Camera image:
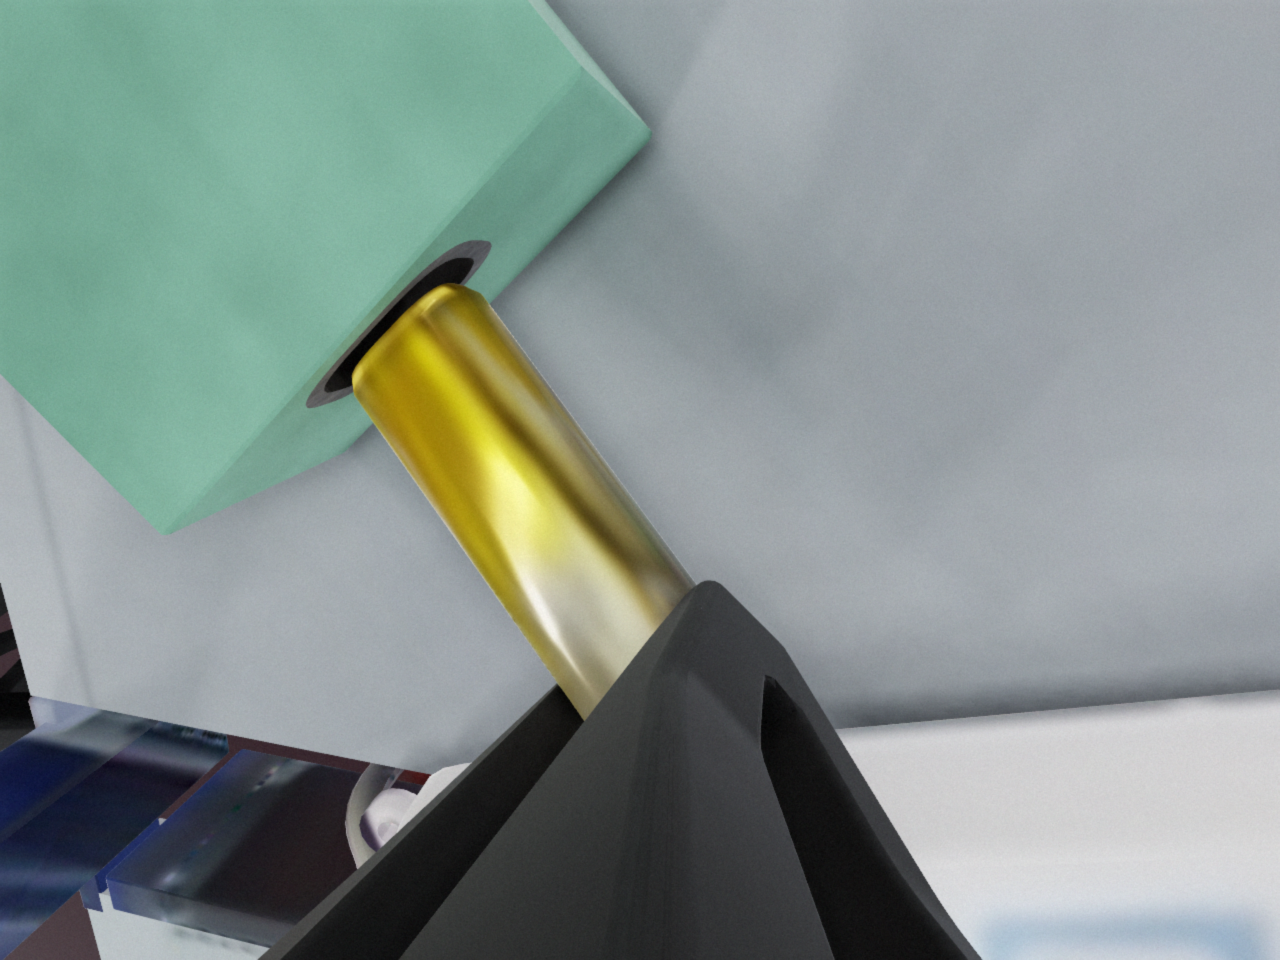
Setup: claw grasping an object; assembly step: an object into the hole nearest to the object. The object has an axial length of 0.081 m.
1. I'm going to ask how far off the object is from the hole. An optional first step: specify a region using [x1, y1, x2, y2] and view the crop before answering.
[220, 90, 890, 760]
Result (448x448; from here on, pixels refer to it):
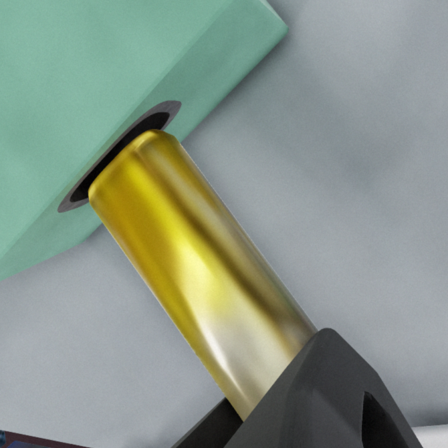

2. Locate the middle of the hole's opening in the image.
[120, 158]

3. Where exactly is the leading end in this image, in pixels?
[125, 161]

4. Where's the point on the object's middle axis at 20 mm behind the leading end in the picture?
[185, 245]

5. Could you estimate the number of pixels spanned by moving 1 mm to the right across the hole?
5.3

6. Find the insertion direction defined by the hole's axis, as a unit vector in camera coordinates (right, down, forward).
[-0.66, -0.75, -0.12]

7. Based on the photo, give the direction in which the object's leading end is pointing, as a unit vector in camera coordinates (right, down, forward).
[-0.59, -0.80, 0.10]

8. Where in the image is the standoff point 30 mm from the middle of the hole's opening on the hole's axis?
[226, 275]

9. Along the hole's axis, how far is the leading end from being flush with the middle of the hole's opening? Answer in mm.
1 mm

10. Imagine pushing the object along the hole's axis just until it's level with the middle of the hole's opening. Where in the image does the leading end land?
[121, 157]

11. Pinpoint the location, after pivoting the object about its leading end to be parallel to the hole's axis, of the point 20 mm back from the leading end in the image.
[196, 240]

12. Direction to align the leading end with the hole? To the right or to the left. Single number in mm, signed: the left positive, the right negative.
0

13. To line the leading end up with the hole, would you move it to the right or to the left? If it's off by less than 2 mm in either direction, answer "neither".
neither

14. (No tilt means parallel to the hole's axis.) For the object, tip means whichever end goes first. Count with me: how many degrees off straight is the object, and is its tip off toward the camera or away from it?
12 degrees, away from the camera.

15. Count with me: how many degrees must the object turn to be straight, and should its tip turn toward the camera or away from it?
12 degrees, toward the camera.

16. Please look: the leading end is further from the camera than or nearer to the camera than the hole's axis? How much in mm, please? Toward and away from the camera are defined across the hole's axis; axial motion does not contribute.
0 mm

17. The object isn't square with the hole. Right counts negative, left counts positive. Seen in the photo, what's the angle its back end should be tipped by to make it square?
-6°

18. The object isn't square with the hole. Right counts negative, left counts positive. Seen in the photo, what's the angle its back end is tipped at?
6°
